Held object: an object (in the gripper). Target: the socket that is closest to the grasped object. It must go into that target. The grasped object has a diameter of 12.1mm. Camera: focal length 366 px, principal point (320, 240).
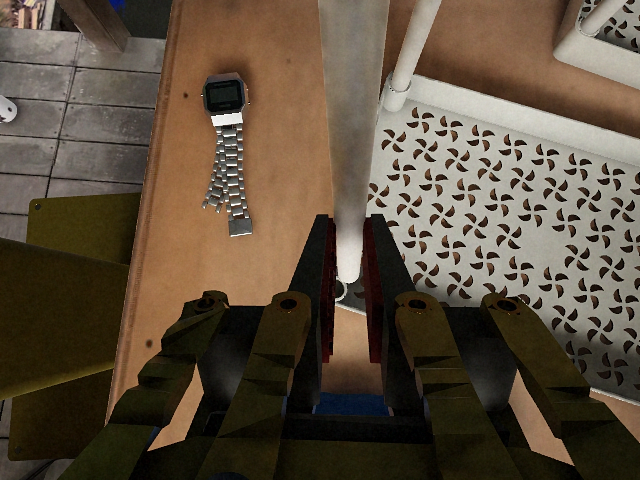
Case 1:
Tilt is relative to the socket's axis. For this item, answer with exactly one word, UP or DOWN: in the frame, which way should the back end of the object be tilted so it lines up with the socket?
DOWN
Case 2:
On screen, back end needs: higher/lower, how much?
Lower, 12°
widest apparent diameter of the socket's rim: 20 px
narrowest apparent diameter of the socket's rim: 20 px
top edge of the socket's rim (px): (334, 278)
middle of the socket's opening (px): (334, 288)
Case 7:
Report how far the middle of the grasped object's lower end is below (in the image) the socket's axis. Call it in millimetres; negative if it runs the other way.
-7.6
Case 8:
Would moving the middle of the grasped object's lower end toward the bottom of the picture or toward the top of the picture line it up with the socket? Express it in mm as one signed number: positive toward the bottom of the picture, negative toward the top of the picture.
7.6
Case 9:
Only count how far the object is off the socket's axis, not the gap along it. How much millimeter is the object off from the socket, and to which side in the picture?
7.3 mm to the right
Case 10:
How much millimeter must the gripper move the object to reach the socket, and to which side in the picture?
7.3 mm to the left
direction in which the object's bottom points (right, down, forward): [0.07, 0.38, 0.92]
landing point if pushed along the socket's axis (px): (346, 275)
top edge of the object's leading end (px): (348, 262)
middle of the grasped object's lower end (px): (348, 272)
